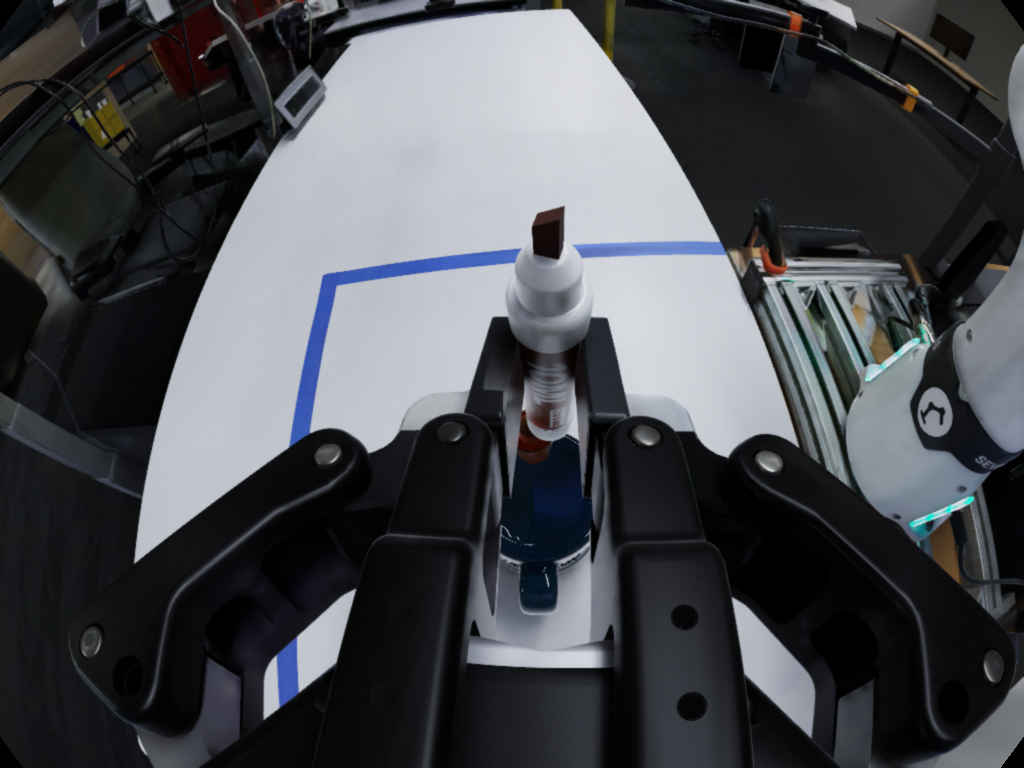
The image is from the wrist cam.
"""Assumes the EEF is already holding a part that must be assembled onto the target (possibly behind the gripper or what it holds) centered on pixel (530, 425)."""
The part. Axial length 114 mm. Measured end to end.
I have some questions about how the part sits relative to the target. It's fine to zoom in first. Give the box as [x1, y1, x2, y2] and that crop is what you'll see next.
[480, 340, 590, 450]
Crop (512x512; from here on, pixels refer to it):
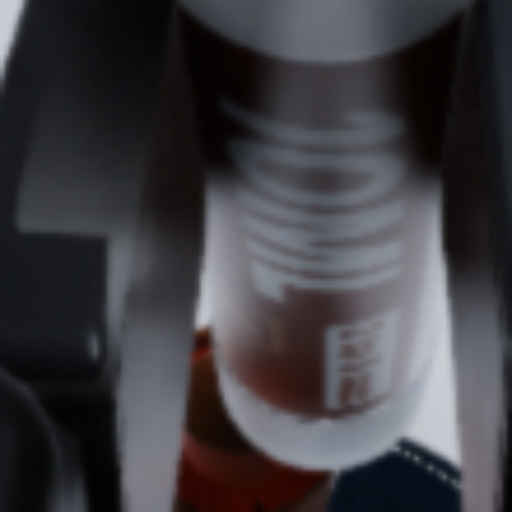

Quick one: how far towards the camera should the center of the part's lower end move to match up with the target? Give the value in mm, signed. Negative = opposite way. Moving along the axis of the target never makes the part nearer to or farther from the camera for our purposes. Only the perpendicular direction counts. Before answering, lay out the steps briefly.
Bottom at (324, 368), target at (236, 396)
Gap along the axis ≈ 1.1 mm
Pushed straight on, it lands at (324, 373)
Its miss has a component of 18.2 px away from the camera
Scale that way ≈ 10.97 px/mm
Offset = 18.2 / 10.97 = 1.7 mm
Answer: 1.7

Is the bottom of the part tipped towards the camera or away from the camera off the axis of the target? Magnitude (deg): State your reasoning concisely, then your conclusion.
If it were straight, the part would be seen about 23° from end-on
It's seen about 16° from end-on
Its top leans 23 - 16 = 7° towards the camera, so its bottom points away from the camera
Answer: away, 7°

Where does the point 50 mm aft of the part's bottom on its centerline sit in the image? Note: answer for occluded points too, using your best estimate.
(325, 145)

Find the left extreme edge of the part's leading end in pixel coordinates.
(219, 374)

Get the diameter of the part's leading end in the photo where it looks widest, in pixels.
211 px

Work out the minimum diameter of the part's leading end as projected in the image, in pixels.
202 px

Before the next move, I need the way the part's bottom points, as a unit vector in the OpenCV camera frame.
[0.08, 0.35, 0.93]

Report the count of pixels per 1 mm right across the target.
11.9

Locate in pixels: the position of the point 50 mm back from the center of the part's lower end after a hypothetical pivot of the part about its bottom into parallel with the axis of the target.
(323, 55)
